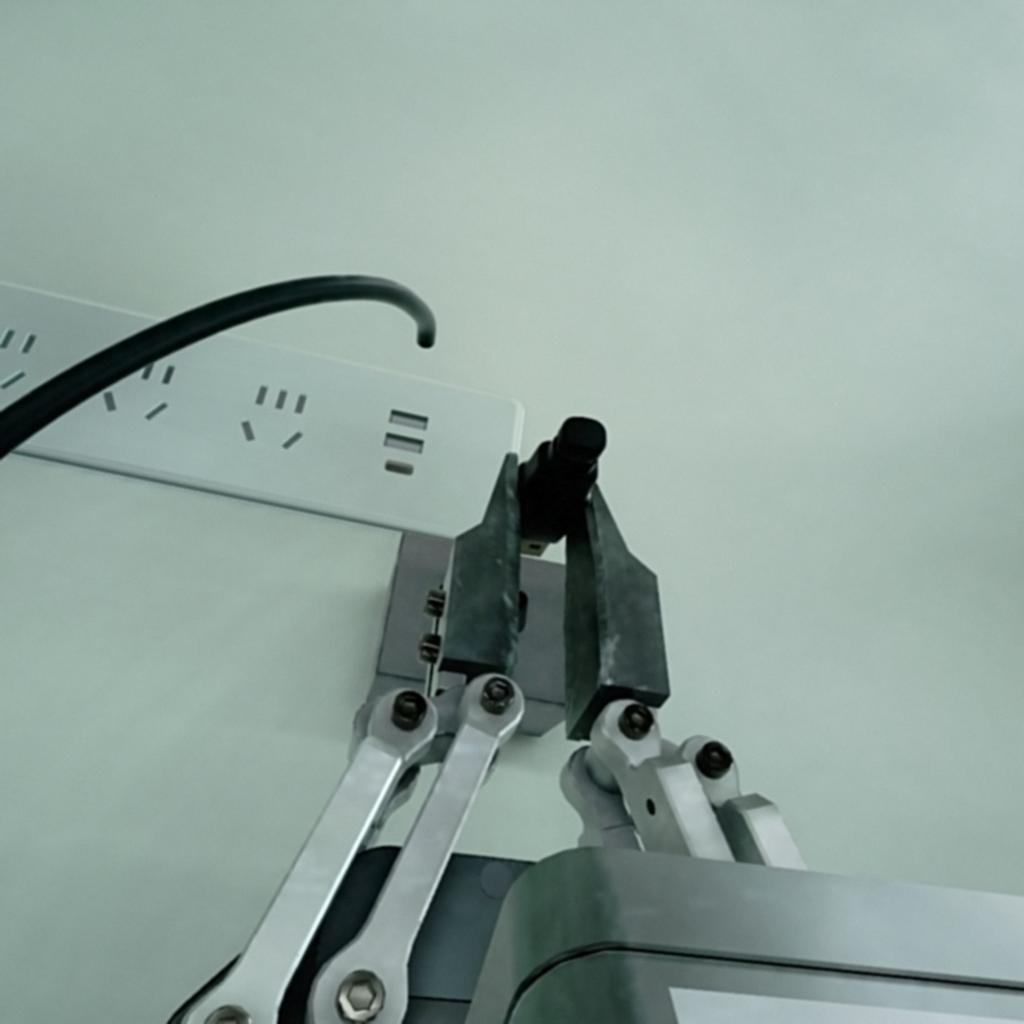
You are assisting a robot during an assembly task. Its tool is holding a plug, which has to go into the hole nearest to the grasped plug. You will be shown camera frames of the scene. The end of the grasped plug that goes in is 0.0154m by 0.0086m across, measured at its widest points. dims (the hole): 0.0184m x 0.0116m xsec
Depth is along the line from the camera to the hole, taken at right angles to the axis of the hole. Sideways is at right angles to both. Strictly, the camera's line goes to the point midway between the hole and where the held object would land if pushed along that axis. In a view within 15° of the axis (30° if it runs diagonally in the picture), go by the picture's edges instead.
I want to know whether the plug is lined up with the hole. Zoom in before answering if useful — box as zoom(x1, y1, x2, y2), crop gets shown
zoom(360, 420, 670, 730)
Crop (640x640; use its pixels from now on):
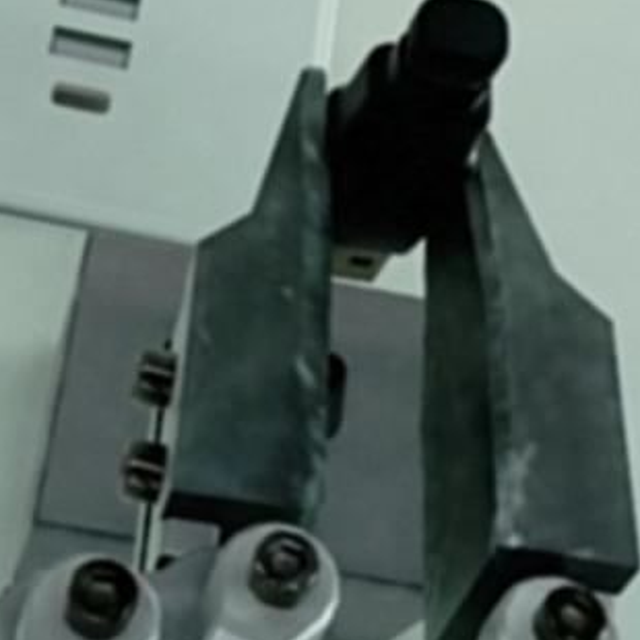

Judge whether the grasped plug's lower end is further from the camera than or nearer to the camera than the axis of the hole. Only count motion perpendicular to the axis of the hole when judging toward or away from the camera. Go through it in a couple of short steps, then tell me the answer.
Lower end at (325, 259), hole at (272, 385)
Gap along the axis ≈ 17.9 mm
Pushed straight in, it lands at (292, 314)
Its miss has a component of 70.5 px further from the camera
Scale that way ≈ 7.28 px/mm
Offset = 70.5 / 7.28 = 9.7 mm
So: further

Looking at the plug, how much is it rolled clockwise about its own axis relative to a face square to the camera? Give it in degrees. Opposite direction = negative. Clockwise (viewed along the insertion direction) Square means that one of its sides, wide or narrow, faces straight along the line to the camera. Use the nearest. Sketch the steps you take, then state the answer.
Across its lower end, its midline runs from (275, 252) to (374, 267)
Square to the camera, that would run from (281, 233) to (368, 286)
So it's rolled about 25° anticlockwise
So: -25

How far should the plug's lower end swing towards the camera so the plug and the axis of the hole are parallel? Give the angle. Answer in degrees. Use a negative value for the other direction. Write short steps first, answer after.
Lower end at (325, 259)
50 mm back along its center line: (453, 47)
If it were straight, that would be at (454, 43)
The difference has a component of 2.7 px nearer to the camera
At about 8.94 px/mm, that's 2.7 / 8.94 = 0.3 mm
Its back end leans asin(0.3 / 50) = 0° that way
So: 0

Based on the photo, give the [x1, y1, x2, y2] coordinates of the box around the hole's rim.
[194, 329, 348, 442]

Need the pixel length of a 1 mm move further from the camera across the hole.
7.5
